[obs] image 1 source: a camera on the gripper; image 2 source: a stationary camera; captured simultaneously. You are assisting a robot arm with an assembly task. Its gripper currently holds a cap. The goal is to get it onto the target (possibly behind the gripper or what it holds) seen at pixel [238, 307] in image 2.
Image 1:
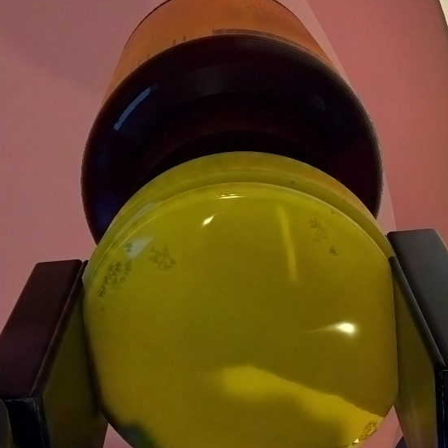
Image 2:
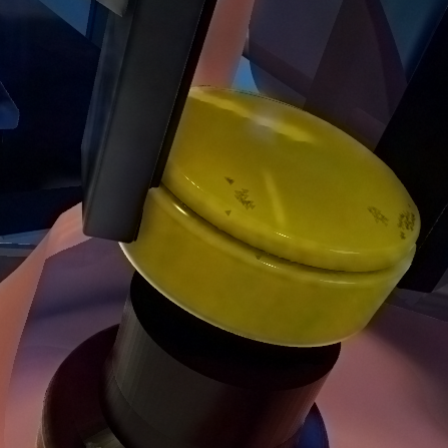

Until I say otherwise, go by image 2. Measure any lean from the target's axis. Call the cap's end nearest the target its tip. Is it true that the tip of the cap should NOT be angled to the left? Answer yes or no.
yes

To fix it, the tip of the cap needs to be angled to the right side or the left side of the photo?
It needs to be angled to the right side.

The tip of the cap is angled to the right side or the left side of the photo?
It is angled to the left side.

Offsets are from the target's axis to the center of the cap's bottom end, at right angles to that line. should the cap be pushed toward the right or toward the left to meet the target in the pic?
toward the right

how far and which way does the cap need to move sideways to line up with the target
2 mm right

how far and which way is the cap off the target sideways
2 mm left

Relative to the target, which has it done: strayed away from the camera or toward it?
away
